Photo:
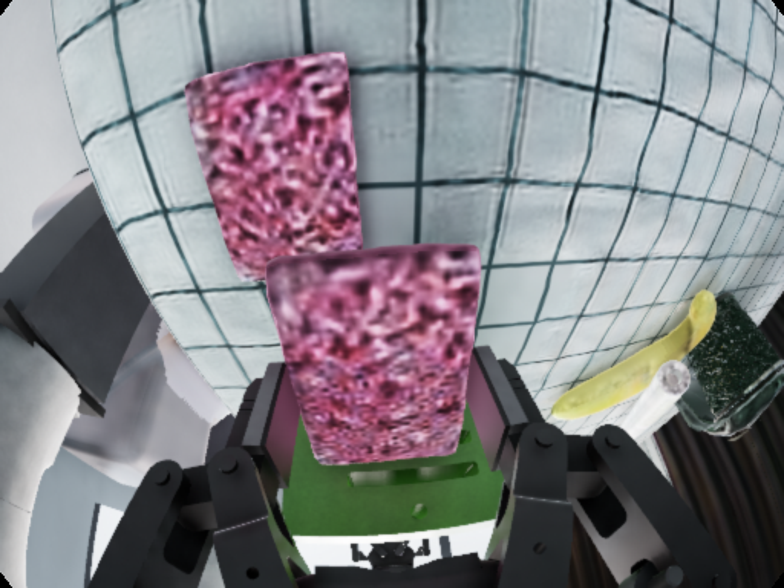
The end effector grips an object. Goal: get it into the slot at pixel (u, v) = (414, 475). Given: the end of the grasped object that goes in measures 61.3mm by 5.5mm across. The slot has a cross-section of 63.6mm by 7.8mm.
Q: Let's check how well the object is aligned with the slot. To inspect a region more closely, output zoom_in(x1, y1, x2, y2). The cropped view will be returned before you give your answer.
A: zoom_in(170, 170, 520, 520)
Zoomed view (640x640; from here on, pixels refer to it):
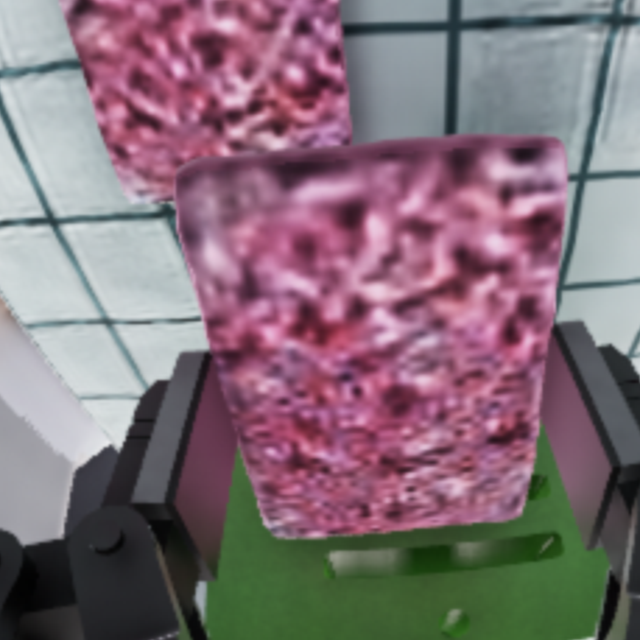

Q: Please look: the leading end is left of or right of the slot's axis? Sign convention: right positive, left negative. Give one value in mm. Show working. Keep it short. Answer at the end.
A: Leading end at (397, 526), slot at (446, 558)
Gap along the axis ≈ 16.5 mm
Pushed straight in, it lands at (395, 546)
Its miss has a component of 52.2 px left
Scale that way ≈ 3.83 px/mm
Offset = 52.2 / 3.83 = 13.6 mm
=> -13.6

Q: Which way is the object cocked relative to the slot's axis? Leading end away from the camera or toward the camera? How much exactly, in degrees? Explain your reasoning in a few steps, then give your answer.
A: If it were straight, the object would be seen about 19° from end-on
It's seen about 34° from end-on
Its rear end leans 34 - 19 = 15° away from the camera, so its leading end points toward the camera
=> Toward, 15 deg

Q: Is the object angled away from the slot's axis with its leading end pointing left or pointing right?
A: Right
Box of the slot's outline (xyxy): [323, 533, 562, 579]
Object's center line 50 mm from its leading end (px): (386, 374)
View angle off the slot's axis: 17 deg
